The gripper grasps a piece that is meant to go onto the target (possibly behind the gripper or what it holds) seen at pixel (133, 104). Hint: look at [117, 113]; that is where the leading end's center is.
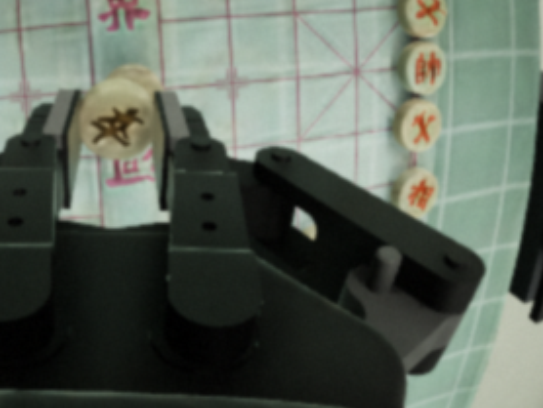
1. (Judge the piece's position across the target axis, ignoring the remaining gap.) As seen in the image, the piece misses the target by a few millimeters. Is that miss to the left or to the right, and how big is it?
To the left, 5.8 mm
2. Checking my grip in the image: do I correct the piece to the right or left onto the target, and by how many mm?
Right, 5.8 mm
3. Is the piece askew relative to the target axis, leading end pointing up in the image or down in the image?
Up
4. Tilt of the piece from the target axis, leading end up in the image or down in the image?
Up
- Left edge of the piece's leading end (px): [78, 113]
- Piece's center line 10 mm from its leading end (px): [116, 125]
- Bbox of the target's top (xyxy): [99, 71, 167, 137]
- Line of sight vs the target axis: 10°
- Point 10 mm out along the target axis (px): [134, 109]
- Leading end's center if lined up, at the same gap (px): [134, 114]
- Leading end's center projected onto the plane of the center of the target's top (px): [117, 103]
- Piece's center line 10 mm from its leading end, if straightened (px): [116, 119]
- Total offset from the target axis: 5.8 mm
